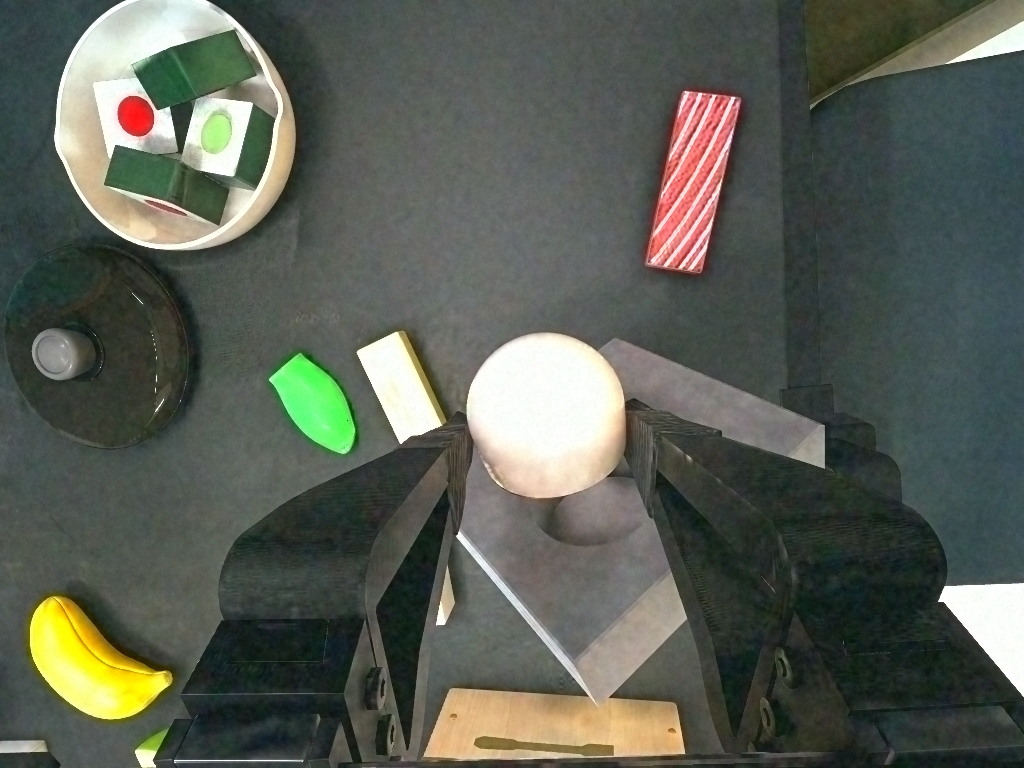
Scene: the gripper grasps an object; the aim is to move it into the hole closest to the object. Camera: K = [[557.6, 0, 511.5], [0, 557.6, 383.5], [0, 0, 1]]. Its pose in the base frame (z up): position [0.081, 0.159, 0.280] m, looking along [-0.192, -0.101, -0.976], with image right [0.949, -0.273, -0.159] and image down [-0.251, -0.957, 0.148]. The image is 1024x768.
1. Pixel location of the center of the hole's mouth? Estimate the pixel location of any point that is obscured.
(593, 487)
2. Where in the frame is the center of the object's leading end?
(554, 448)
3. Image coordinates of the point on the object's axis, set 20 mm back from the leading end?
(540, 386)
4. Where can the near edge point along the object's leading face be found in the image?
(573, 497)
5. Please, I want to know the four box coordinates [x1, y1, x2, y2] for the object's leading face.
[486, 405, 626, 501]
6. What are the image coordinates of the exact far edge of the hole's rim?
(575, 444)
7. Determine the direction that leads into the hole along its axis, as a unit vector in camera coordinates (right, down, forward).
[0.33, 0.75, 0.58]
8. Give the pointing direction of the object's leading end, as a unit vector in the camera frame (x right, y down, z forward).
[0.22, 0.81, 0.54]
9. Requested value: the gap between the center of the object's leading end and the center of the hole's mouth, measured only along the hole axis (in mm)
29.4 mm
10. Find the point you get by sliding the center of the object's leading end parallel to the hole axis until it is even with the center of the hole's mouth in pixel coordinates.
(583, 517)
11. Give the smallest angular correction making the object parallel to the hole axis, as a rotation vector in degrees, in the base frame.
[4, -3, 6]
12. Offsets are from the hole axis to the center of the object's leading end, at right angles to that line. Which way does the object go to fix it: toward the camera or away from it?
Away from the camera, 9.2 mm.
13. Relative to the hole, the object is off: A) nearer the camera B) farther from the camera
A
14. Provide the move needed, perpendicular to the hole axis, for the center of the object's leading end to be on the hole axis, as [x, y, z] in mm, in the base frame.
[4.3, 5.2, -8.7]
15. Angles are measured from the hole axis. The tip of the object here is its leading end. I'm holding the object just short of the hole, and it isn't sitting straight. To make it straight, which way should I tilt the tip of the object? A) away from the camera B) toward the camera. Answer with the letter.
A
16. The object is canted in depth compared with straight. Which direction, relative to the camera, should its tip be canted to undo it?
Away from the camera
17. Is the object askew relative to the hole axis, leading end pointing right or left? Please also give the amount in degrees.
Left, 7°
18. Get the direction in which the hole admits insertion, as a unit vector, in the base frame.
[0.01, -0.86, -0.51]
